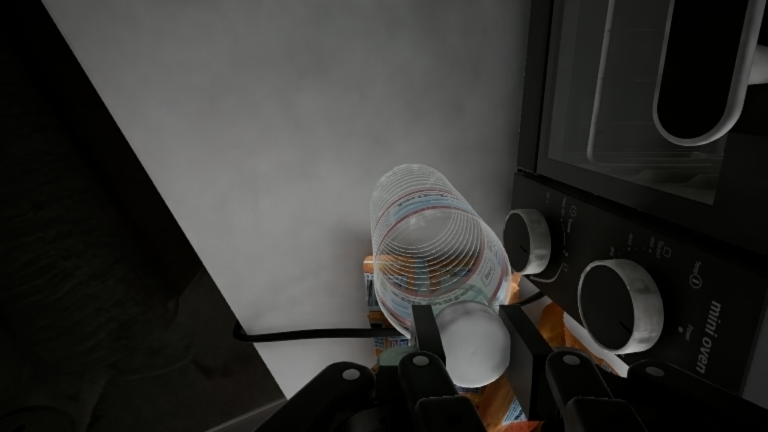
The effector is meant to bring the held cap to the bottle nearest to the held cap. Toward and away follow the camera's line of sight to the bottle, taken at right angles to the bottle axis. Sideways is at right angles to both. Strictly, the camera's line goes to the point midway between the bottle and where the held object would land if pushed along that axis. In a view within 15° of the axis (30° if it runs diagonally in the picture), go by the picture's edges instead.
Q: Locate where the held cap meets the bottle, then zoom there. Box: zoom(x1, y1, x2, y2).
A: zoom(370, 220, 540, 390)
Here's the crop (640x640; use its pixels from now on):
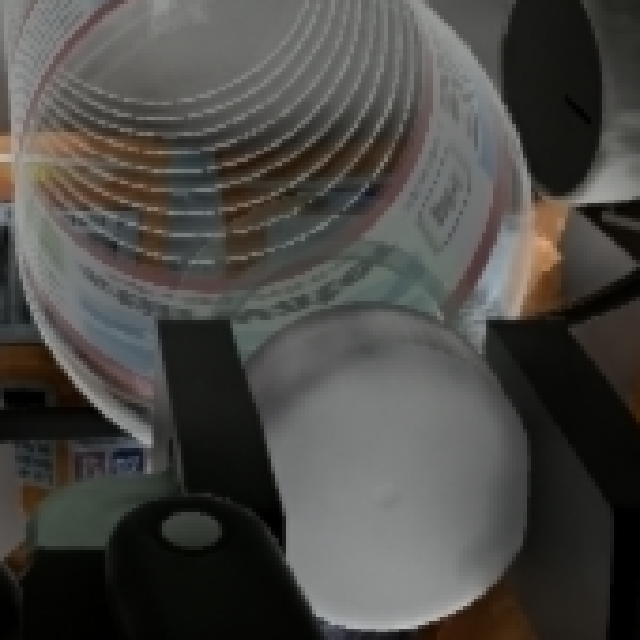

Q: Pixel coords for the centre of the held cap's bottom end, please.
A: (362, 440)

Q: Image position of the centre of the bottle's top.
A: (335, 370)

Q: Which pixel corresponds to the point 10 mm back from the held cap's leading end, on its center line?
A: (385, 490)

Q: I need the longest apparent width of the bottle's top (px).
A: 278

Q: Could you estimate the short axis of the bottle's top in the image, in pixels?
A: 240

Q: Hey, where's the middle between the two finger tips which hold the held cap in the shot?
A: (352, 405)

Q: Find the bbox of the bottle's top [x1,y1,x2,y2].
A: [196, 242, 472, 491]

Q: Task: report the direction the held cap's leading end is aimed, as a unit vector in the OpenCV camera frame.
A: [-0.02, -0.18, 0.98]

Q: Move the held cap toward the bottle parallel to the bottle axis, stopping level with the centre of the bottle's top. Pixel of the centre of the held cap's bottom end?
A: (333, 369)

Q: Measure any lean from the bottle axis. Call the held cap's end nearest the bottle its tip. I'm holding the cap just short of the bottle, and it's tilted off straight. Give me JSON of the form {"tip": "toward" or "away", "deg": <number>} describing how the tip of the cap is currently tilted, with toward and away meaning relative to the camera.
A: {"tip": "away", "deg": 6}

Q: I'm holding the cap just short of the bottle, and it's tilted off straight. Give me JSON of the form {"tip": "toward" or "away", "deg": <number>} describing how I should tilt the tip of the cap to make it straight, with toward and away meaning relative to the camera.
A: {"tip": "toward", "deg": 6}

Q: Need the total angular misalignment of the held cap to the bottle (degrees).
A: 6
